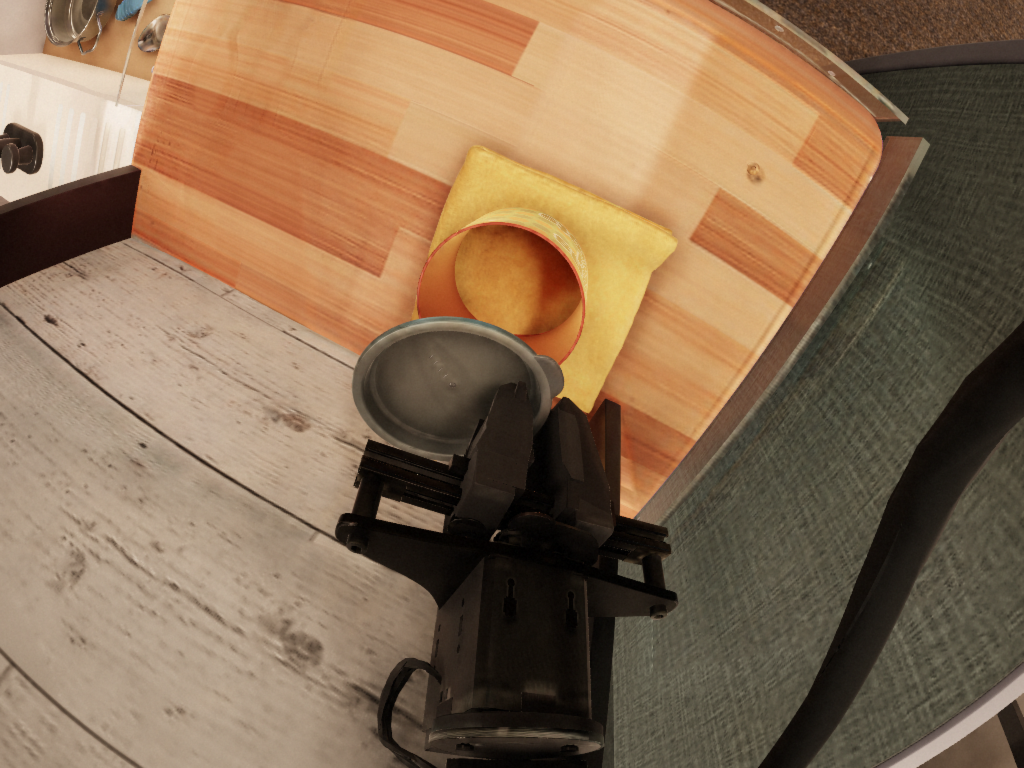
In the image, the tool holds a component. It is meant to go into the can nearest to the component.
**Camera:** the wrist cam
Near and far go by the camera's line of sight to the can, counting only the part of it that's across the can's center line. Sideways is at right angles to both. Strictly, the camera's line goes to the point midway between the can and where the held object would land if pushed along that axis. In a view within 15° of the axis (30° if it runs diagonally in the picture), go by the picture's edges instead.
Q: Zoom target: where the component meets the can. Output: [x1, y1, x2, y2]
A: [320, 180, 680, 540]
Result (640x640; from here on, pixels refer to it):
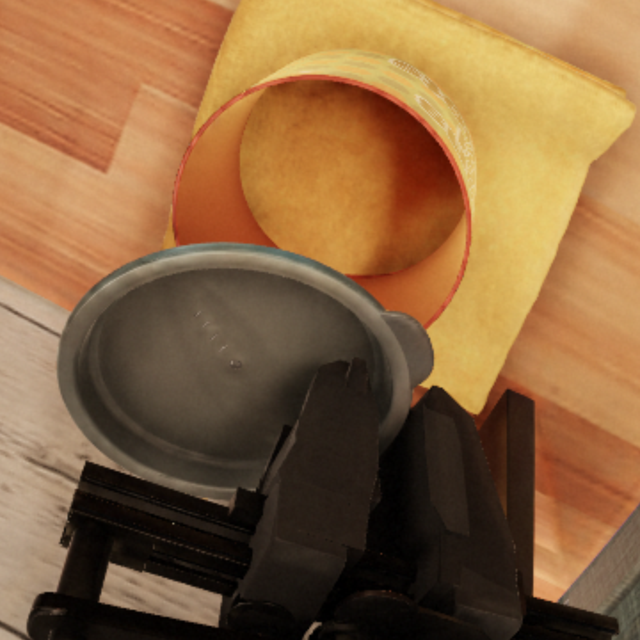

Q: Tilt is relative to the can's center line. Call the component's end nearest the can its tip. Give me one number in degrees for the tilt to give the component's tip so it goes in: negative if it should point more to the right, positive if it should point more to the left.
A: -17.5°

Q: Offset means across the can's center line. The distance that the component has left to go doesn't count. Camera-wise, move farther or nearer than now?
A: Nearer

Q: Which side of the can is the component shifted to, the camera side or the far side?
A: The far side, 22 mm.

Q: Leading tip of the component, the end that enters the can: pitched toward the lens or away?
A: Toward the lens

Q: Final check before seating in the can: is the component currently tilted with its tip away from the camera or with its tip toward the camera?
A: It is tilted with its tip 11.1° toward the camera.

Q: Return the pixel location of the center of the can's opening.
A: (317,227)

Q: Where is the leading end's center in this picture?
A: (235,368)

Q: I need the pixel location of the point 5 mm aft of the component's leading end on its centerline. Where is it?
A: (233,387)

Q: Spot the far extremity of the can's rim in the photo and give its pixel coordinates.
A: (249,339)

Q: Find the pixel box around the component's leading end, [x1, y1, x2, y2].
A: [89, 249, 383, 462]

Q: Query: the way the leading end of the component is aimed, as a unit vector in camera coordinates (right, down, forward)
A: [-0.02, -0.70, 0.72]

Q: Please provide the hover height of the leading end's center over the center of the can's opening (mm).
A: 29 mm

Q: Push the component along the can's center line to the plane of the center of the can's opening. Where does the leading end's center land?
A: (270,309)

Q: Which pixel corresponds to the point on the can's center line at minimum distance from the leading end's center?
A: (287,275)
